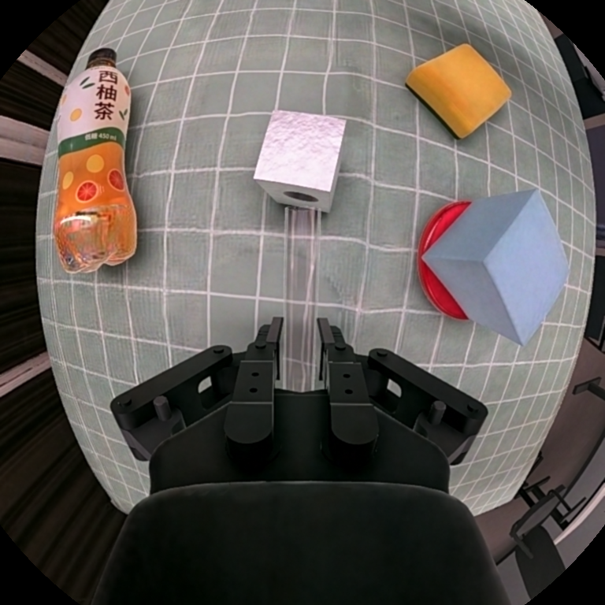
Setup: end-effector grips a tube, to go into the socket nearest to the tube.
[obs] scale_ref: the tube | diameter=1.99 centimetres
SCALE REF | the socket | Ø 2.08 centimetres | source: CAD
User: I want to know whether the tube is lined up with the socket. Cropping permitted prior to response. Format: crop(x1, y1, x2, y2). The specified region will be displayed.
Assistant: crop(190, 160, 400, 370)
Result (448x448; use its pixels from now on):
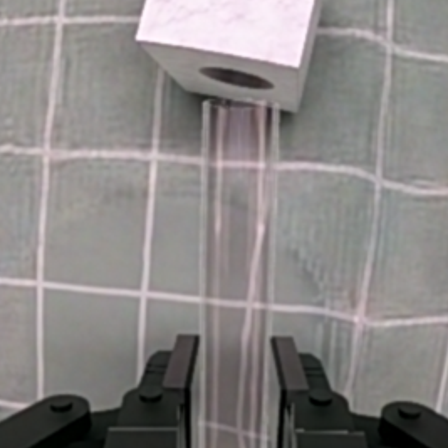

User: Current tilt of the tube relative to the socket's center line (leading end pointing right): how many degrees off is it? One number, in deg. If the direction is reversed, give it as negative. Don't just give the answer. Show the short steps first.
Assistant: Leading end at [241, 103]
50 mm back along its center line: [236, 288]
If it were straight, that would be at [200, 285]
The difference has a component of 36.1 px right
At about 3.69 px/mm, that's 36.1 / 3.69 = 9.8 mm
Its back end leans asin(9.8 / 50) = 11° that way, so its leading end points left
=> -11

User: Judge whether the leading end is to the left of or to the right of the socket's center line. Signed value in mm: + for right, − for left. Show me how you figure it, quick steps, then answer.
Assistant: Leading end at [241, 103], socket at [236, 78]
Gap along the axis ≈ 6.7 mm
Pushed straight in, it lands at [246, 79]
Its miss has a component of 10.3 px right
Scale that way ≈ 3.76 px/mm
Offset = 10.3 / 3.76 = 2.7 mm
=> 2.7
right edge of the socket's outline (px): [274, 87]
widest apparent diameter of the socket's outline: 78 px
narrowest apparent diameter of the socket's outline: 15 px
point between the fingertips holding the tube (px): [234, 376]
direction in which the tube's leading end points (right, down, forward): [0.03, -0.98, -0.22]
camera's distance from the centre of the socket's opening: 15.2 cm
